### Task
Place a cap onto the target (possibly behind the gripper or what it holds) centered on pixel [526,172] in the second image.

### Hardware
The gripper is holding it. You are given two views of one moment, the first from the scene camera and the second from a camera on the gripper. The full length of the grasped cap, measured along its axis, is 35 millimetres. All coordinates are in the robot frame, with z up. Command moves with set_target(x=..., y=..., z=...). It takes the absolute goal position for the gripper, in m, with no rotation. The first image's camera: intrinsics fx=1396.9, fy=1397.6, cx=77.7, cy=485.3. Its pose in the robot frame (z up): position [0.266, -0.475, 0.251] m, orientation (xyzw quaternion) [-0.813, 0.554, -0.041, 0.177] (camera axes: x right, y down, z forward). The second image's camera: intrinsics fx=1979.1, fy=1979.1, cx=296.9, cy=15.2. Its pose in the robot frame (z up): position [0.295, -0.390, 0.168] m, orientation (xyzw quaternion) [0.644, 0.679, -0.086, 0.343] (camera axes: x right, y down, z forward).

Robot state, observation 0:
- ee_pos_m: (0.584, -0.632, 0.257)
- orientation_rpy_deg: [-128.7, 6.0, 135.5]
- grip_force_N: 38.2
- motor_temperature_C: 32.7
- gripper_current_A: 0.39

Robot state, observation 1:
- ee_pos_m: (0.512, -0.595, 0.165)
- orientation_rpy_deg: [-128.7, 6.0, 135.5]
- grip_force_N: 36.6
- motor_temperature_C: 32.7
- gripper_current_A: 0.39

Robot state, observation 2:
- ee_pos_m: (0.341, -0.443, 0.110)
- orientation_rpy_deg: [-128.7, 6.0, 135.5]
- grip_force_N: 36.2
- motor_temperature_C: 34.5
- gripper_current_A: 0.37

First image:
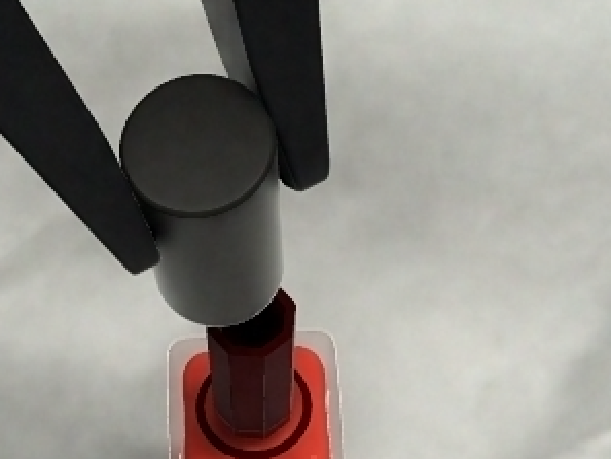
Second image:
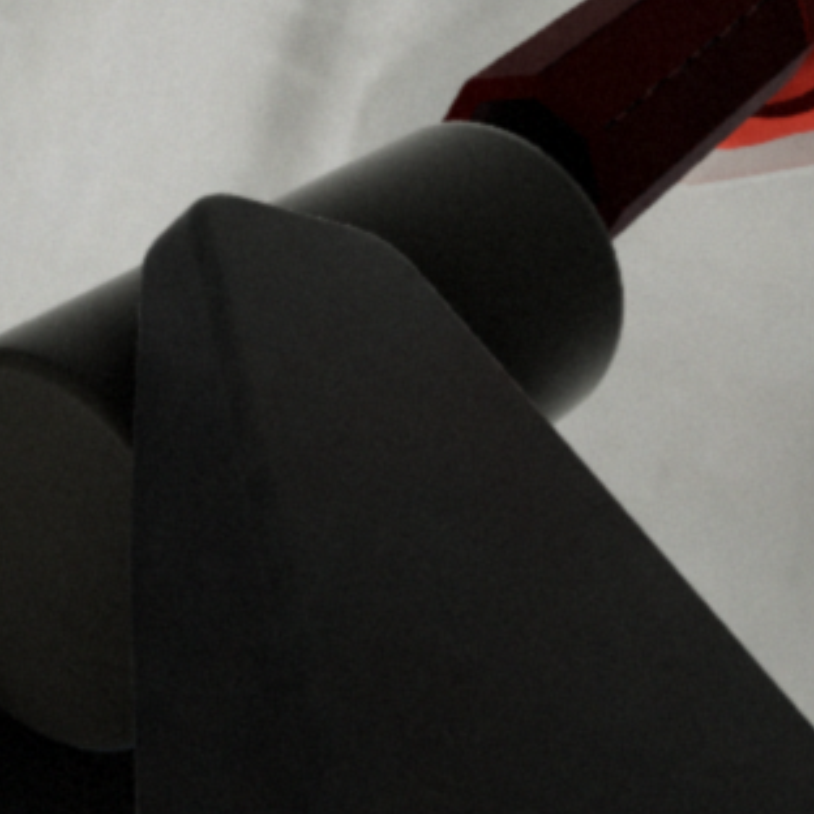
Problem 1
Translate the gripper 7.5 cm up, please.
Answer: set_target(x=0.341, y=-0.443, z=0.185)
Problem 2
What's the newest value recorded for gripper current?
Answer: 0.37 A
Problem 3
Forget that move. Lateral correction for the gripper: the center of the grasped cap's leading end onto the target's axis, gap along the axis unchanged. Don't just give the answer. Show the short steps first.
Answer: Now at (0.341, -0.443, 0.110)
Move by (0.000, -0.004, 0.000)
x: 0.341 + 0.000 = 0.341
y: -0.443 - 0.004 = -0.447
z: 0.110 + 0.000 = 0.110
=> set_target(x=0.341, y=-0.447, z=0.110)
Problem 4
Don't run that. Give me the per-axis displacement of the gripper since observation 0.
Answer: (-0.243, 0.189, -0.147)
